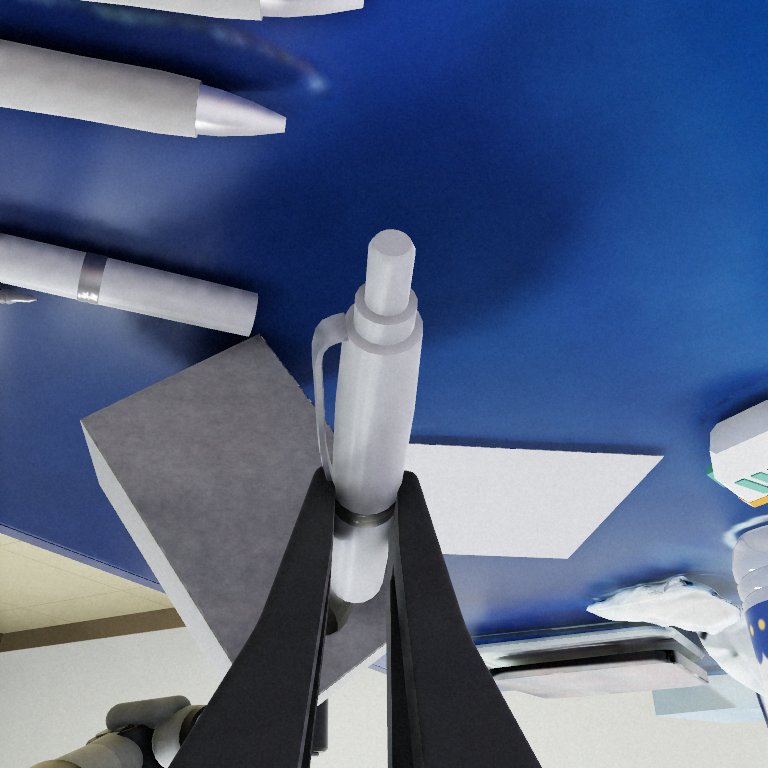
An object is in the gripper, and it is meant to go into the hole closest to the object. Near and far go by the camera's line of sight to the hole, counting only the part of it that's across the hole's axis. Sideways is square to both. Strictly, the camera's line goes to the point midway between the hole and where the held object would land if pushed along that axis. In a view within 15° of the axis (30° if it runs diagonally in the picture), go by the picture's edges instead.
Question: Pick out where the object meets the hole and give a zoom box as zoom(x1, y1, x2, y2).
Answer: zoom(230, 490, 450, 710)
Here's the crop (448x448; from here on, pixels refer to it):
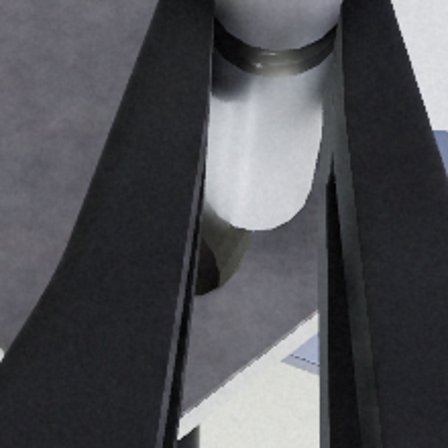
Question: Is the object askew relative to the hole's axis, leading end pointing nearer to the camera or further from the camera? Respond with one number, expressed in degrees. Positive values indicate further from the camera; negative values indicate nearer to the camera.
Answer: -1
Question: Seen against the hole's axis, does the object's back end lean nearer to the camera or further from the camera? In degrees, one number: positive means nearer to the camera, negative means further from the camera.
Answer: -1
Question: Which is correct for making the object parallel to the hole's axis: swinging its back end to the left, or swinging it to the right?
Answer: right
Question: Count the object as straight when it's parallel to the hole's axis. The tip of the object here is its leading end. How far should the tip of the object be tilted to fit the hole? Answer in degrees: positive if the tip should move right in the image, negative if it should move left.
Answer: -9°
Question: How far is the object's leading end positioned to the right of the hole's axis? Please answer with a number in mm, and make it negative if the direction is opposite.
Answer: +4.3
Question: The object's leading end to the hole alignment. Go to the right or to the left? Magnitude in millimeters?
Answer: 4.3 mm left
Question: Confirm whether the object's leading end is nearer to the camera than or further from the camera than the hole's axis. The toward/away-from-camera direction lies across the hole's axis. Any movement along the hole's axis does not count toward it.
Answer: further
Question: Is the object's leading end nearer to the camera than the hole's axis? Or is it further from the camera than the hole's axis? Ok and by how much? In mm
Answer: 2.2 mm further
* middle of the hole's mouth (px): (184, 228)
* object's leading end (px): (256, 176)
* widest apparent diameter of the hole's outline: 135 px
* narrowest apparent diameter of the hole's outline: 132 px
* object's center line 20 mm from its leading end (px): (264, 96)
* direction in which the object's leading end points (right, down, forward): [-0.06, 0.58, 0.81]
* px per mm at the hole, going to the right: 8.7
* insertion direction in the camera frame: [-0.20, 0.51, 0.84]
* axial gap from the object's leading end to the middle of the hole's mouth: 20.8 mm
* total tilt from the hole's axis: 9°
